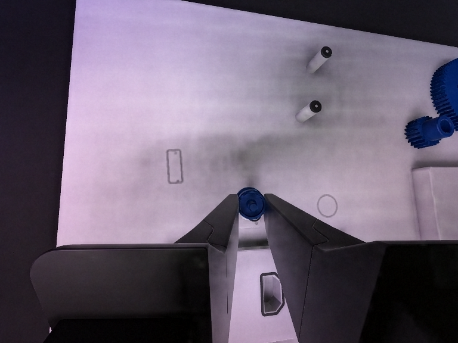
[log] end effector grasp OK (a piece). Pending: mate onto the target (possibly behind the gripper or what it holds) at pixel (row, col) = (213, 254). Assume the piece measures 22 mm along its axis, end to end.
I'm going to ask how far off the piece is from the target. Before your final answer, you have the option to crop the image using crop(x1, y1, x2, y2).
crop(210, 150, 310, 250)
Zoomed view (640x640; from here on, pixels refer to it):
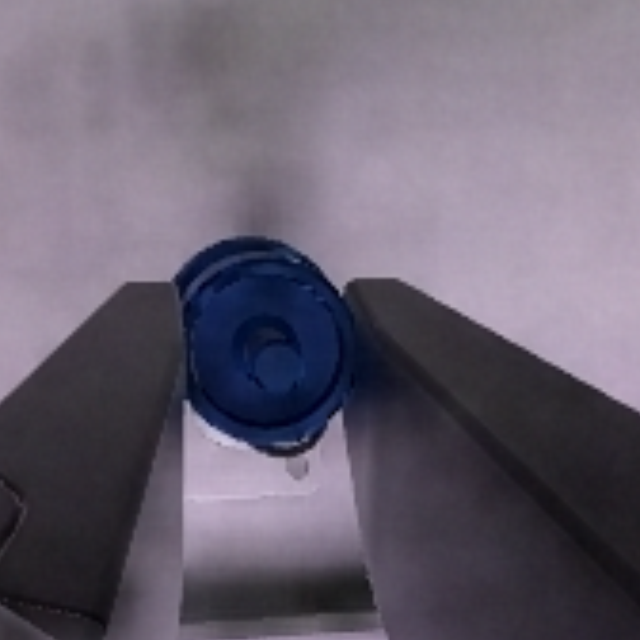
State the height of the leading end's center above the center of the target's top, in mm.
3.7 mm
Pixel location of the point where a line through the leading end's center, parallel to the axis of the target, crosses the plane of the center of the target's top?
(235, 325)
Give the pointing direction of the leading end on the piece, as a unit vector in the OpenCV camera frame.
[0.00, 0.00, 1.00]
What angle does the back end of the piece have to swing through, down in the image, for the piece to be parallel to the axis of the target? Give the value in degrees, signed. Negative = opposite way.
-9
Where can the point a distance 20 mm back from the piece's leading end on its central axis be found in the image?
(275, 363)
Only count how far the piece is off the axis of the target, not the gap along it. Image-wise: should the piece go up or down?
Down
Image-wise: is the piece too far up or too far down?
Too far up
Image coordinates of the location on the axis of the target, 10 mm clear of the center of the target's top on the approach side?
(326, 414)
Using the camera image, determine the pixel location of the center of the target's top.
(284, 408)
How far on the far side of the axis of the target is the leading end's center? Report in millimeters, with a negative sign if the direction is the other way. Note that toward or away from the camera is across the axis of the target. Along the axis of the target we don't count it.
-4.6
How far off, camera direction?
4.6 mm too close to the camera.
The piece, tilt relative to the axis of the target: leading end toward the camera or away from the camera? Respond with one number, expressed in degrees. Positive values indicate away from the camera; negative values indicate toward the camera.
12
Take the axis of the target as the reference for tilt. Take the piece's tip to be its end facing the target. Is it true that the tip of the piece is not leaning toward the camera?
Yes
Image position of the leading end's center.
(248, 325)
